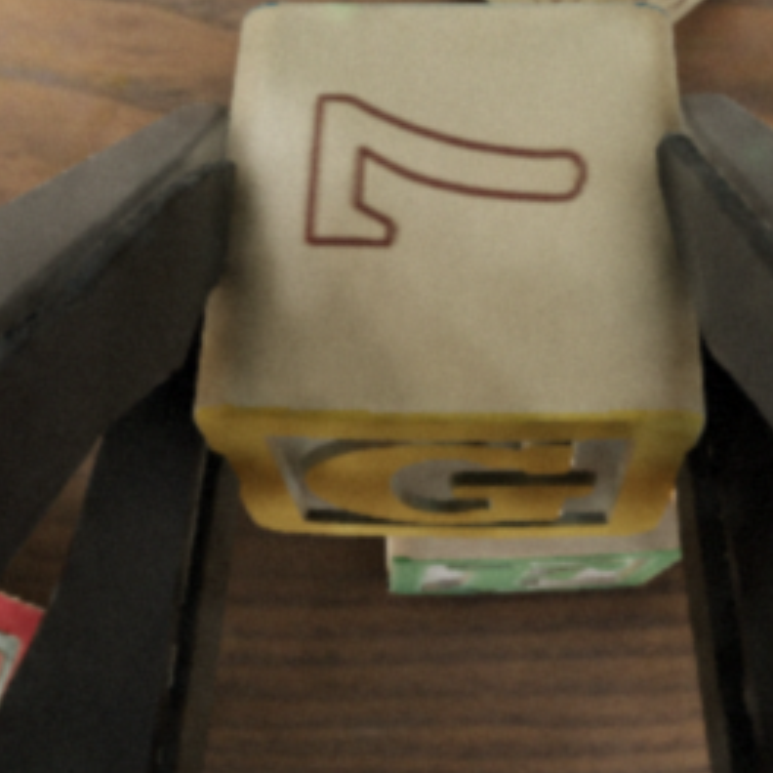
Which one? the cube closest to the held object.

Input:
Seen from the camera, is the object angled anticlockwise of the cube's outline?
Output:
No

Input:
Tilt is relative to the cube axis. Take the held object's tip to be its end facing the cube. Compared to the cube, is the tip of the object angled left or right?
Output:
Right.

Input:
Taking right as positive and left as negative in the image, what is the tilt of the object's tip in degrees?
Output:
4.2°

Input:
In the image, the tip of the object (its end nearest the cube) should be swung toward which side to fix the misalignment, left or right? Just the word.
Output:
left

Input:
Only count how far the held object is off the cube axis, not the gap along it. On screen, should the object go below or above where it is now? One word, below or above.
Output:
above

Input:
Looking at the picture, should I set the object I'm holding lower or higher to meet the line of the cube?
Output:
higher

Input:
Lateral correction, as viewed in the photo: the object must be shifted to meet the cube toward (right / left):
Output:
Right

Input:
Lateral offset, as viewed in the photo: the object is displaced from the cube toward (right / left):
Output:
Left

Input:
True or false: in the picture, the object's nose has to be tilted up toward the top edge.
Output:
True
